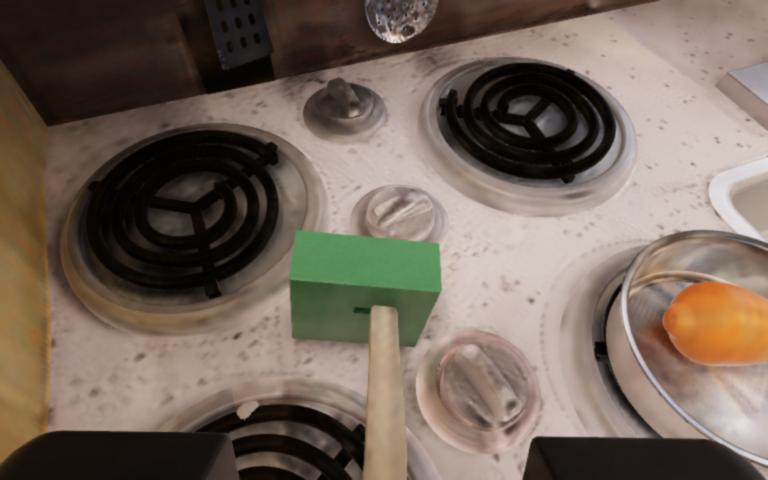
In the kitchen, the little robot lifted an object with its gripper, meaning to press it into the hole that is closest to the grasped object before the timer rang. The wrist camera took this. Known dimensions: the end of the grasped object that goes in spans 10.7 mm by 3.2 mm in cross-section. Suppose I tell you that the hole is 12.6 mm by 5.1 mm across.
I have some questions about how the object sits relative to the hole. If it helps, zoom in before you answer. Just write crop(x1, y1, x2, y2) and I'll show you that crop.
crop(300, 240, 480, 420)
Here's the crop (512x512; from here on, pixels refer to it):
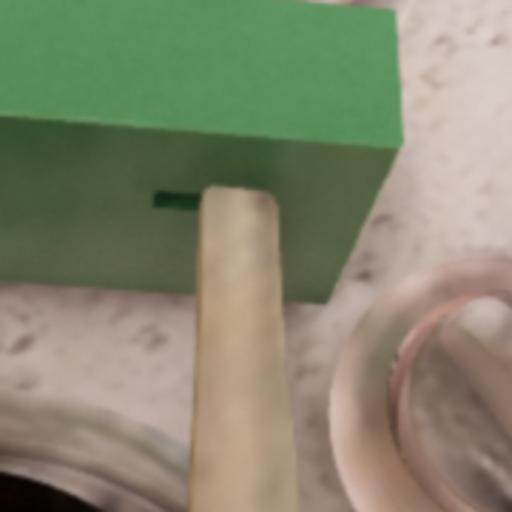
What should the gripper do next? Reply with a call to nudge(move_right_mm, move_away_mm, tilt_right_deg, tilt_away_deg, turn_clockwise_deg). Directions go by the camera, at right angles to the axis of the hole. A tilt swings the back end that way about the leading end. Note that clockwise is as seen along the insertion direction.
nudge(-5.6, 7.0, 0, 8, -1)
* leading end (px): [238, 195]
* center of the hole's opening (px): [197, 202]
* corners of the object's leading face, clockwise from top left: [202, 185], [276, 192], [272, 205], [199, 198]
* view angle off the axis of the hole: 63 degrees
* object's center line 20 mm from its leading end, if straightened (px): [234, 334]
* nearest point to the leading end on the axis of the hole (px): [197, 216]
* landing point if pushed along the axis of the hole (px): [238, 181]
